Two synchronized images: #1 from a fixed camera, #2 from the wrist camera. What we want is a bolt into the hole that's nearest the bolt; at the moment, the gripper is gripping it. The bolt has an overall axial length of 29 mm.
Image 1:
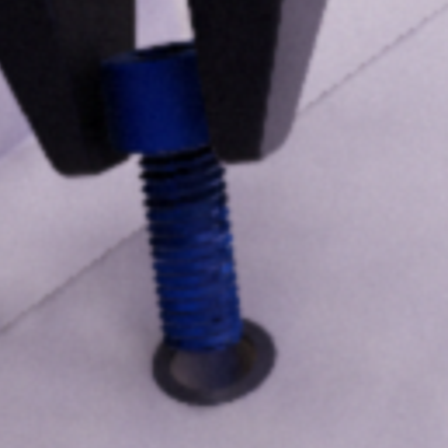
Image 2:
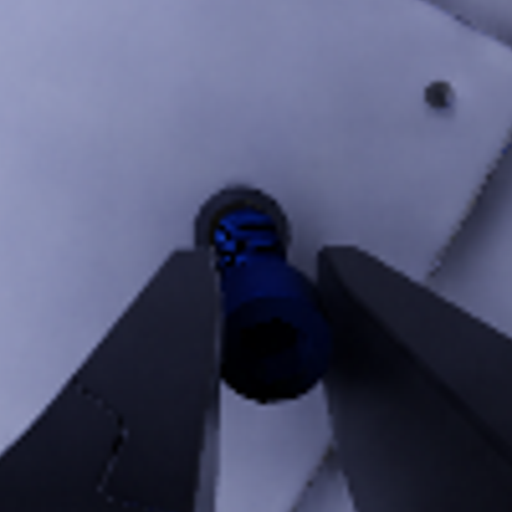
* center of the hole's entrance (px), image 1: (212,358)
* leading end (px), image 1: (202,338)
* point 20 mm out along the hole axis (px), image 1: (173,203)
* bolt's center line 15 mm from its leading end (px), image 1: (184,193)
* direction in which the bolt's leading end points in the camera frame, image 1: [0.18, 0.93, 0.33]
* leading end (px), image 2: (245,235)
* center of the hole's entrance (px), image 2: (241,234)
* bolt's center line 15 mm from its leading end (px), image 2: (258,289)
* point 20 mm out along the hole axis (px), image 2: (248,241)
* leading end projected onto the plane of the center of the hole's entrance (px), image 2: (244,234)
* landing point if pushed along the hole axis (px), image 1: (207,358)
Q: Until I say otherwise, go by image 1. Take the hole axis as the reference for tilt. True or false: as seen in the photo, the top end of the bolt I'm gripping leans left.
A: False
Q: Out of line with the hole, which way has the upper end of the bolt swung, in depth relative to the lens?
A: Away from the lens
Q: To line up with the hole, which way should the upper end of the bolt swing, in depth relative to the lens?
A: Toward the lens
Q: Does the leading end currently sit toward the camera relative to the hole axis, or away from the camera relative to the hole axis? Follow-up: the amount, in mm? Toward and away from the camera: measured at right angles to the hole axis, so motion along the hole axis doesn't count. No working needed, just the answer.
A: 0.2 mm away
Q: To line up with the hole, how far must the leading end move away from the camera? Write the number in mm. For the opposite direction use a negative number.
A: -0.2
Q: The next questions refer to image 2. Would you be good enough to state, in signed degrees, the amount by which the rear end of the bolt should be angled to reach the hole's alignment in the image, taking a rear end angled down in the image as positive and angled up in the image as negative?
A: -22°
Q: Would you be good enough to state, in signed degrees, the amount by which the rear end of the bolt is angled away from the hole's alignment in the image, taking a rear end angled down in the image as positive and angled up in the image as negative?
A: +22°
